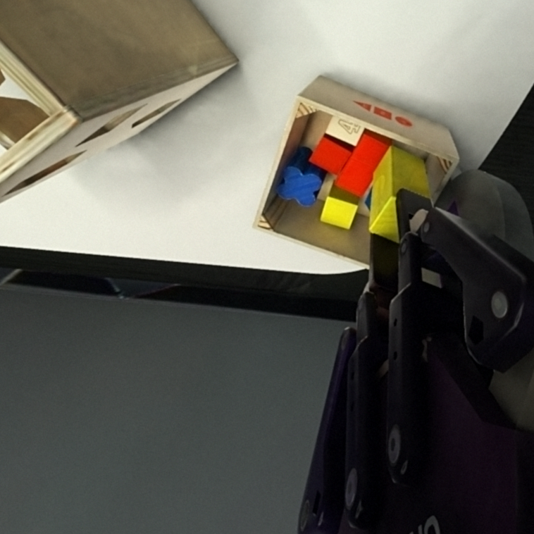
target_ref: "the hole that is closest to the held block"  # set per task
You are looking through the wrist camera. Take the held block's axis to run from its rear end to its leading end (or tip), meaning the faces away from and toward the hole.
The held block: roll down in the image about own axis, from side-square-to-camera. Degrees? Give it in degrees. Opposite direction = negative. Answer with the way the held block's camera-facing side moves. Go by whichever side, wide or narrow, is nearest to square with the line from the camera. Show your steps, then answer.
Across its leading end, its midline runs from (407, 214) to (429, 184)
Square to the camera, that would run from (410, 220) to (425, 179)
So it's rolled about 34° down in the image
So: 34
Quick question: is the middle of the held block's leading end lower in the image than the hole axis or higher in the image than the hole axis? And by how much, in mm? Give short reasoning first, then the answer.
Leading end at (418, 199), hole at (450, 249)
Gap along the axis ≈ 32.7 mm
Pushed straight in, it lands at (460, 217)
Its miss has a component of 33.0 px up in the image
Scale that way ≈ 1.56 px/mm
Offset = 33.0 / 1.56 = 21.2 mm
So: Higher, 21.2 mm
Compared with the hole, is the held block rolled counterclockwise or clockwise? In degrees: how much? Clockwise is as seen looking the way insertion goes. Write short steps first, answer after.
Across its leading end, its midline runs from (407, 214) to (429, 184)
Matched to the hole, that would run from (407, 214) to (429, 184)
So it's rolled about 0°
So: 0 degrees
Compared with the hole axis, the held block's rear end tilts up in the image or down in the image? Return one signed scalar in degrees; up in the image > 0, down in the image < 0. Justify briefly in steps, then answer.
Leading end at (418, 199)
20 mm back along its center line: (392, 188)
If it were straight, that would be at (391, 188)
The difference has a component of 0.7 px up in the image
At about 1.54 px/mm, that's 0.7 / 1.54 = 0.5 mm
Its rear end leans asin(0.5 / 20) = 1° that way, so its leading end points down in the image
So: 1
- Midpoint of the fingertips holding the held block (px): (401, 215)
